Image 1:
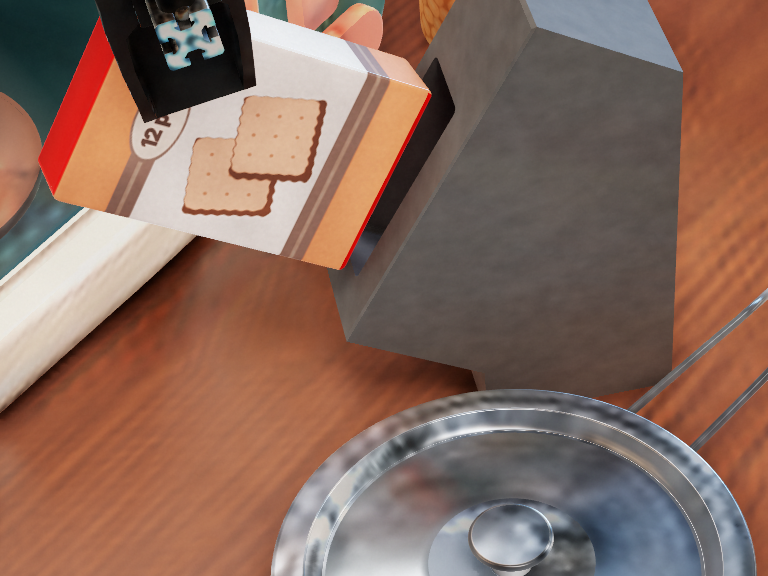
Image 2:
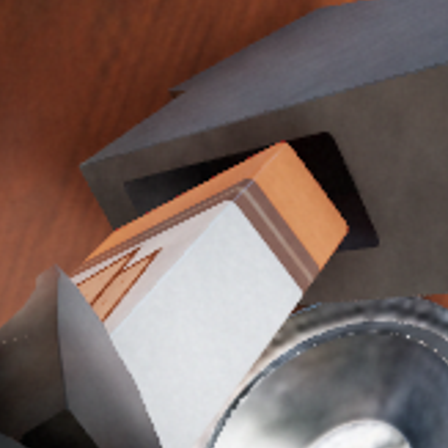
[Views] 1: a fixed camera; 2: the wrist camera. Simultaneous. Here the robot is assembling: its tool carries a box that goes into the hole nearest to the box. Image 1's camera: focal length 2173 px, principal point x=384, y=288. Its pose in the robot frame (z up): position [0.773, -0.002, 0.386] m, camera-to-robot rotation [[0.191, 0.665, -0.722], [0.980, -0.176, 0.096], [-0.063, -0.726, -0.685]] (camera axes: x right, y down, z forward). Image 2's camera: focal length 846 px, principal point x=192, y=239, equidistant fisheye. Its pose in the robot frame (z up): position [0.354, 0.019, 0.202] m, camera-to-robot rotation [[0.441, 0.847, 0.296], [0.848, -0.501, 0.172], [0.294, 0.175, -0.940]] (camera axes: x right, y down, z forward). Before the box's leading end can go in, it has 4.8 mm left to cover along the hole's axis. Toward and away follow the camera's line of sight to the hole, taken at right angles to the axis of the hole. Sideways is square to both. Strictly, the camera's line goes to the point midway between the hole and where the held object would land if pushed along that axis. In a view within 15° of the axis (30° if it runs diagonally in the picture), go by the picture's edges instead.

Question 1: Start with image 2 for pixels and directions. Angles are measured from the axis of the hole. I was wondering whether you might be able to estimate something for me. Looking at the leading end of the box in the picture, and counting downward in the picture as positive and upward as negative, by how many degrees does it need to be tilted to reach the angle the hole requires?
+4.6°

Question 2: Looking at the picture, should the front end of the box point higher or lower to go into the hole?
lower

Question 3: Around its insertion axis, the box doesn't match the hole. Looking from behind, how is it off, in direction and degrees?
Counter-clockwise by 10.7°

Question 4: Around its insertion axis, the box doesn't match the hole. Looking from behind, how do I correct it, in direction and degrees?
Clockwise by 10.7°

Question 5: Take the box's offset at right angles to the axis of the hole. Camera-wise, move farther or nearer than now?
Nearer

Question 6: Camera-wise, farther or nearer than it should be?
Farther

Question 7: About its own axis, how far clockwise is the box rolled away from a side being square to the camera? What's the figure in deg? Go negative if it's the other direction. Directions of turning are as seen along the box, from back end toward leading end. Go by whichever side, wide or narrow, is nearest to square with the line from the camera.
16.2

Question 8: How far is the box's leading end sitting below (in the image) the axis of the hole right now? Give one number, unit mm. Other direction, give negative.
0.2

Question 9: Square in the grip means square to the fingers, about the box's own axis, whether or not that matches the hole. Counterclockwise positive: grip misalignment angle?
+8.7°

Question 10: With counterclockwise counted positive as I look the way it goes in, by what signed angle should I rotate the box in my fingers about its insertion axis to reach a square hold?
-8.7°

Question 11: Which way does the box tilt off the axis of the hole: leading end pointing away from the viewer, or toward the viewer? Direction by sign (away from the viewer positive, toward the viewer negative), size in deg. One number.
1.2

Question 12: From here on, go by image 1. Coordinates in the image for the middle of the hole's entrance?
x=395, y=168

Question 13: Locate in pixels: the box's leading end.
x=376, y=166

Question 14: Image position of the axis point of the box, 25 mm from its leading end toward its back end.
x=281, y=139

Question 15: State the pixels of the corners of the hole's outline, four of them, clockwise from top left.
x=436, y=54, x=456, y=110, x=356, y=278, x=339, y=221

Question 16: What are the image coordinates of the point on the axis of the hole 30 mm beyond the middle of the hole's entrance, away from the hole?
x=277, y=136

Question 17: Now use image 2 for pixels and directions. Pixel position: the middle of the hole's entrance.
x=239, y=211

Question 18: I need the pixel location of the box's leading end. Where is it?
x=222, y=227

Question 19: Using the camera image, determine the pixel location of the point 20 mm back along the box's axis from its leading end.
x=159, y=299

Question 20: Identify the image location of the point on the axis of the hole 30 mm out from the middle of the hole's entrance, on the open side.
x=130, y=309

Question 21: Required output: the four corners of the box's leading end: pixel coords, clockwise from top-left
x=116, y=228, x=288, y=135, x=354, y=226, x=172, y=298

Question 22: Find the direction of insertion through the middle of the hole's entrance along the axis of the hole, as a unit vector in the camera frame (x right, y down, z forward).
[0.58, -0.52, 0.62]

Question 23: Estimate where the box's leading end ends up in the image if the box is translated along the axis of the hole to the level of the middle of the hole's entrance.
x=238, y=213

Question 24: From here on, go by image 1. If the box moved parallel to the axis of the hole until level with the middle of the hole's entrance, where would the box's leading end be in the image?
x=395, y=171

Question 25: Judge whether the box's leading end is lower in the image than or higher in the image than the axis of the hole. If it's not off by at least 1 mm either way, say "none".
none
